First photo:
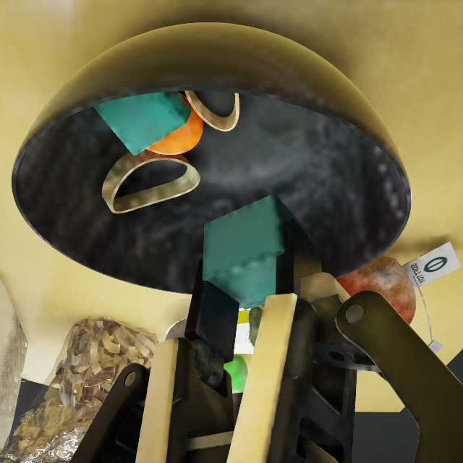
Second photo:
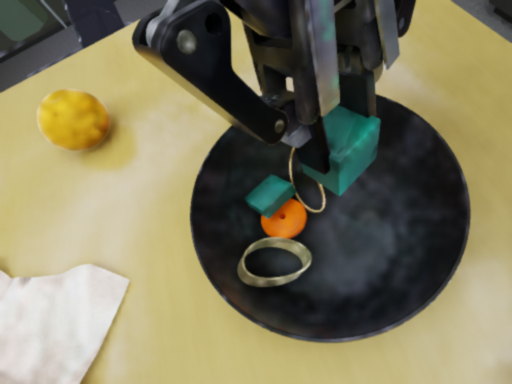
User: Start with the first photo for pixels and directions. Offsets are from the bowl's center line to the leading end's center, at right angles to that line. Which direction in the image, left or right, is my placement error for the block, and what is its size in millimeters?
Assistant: Right, 19.7 mm

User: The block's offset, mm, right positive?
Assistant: 19.7 mm

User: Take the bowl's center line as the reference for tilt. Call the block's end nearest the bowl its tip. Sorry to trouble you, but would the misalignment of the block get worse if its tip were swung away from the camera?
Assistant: Yes

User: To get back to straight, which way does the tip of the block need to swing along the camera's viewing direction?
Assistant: Toward the camera

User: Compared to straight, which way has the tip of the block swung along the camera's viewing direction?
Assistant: Away from the camera

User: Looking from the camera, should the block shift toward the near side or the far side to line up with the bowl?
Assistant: Far side
